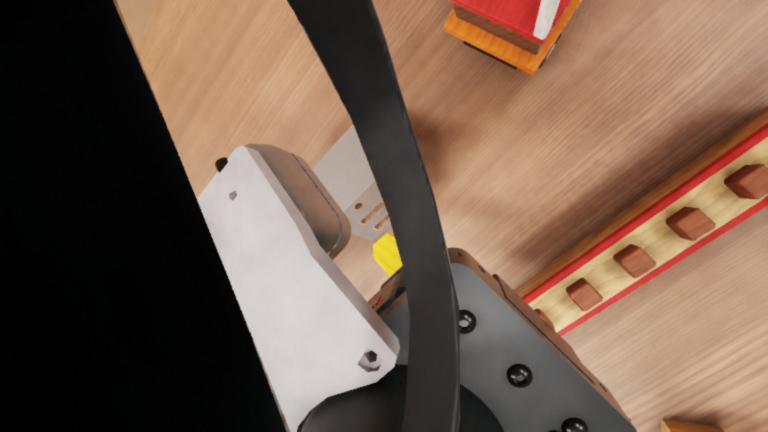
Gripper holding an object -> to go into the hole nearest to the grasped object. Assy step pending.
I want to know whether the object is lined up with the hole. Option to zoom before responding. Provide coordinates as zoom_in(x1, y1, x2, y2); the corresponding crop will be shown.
zoom_in(320, 170, 430, 280)
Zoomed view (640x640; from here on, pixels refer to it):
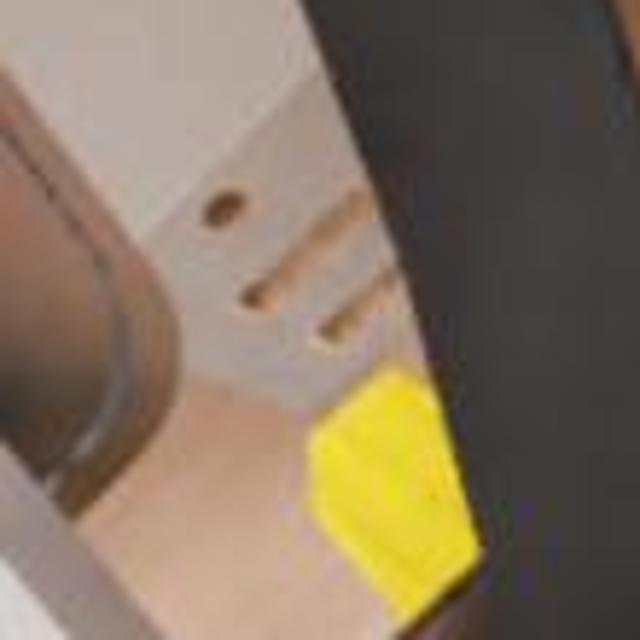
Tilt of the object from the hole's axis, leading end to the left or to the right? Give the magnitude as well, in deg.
left, 5 degrees
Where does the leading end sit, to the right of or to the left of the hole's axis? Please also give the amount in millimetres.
left, 3.8 mm
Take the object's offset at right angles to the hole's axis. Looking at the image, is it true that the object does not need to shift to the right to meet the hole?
No
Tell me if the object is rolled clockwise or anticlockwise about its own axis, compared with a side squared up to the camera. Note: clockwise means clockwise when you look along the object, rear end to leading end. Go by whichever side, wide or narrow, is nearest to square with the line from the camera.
anticlockwise
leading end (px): x=354, y=404
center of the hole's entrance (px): x=309, y=250
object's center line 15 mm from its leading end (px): x=422, y=506
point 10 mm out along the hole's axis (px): x=343, y=312
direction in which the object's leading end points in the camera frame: [-0.48, -0.67, 0.57]
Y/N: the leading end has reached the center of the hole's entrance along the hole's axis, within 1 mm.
no
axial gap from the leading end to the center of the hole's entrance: 21.2 mm
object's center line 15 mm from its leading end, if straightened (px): x=411, y=511
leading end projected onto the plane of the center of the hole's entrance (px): x=280, y=266
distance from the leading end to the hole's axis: 3.8 mm
